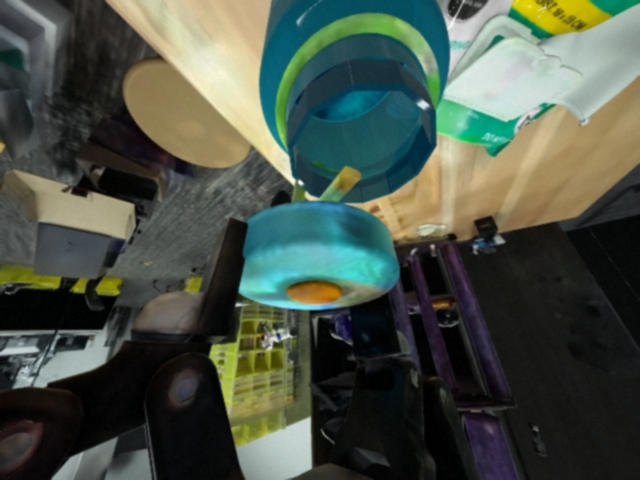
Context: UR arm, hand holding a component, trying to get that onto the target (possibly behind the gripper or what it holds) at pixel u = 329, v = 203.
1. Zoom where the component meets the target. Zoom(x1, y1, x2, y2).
zoom(150, 90, 420, 360)
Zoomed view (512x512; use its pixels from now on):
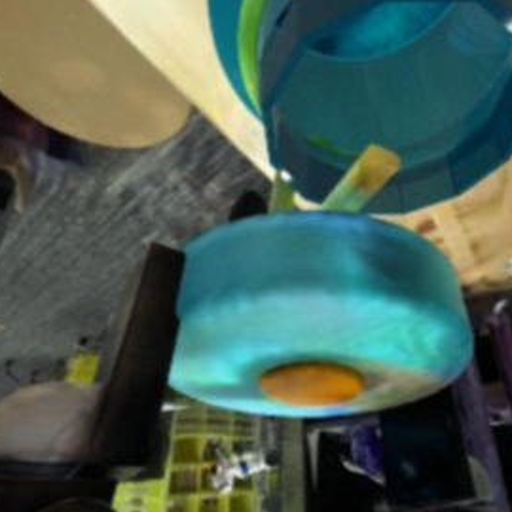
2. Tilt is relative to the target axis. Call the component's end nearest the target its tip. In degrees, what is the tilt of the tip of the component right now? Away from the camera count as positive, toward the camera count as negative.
+8°
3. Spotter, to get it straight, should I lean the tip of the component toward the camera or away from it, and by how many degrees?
Toward the camera, 8°
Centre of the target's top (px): (339, 215)
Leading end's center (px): (311, 309)
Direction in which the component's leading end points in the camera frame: [-0.03, -0.83, 0.56]
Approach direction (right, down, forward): [-0.04, -0.90, 0.44]
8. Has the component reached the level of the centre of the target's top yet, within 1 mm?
No
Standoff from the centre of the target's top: 28.6 mm
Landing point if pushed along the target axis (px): (308, 213)
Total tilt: 8 degrees
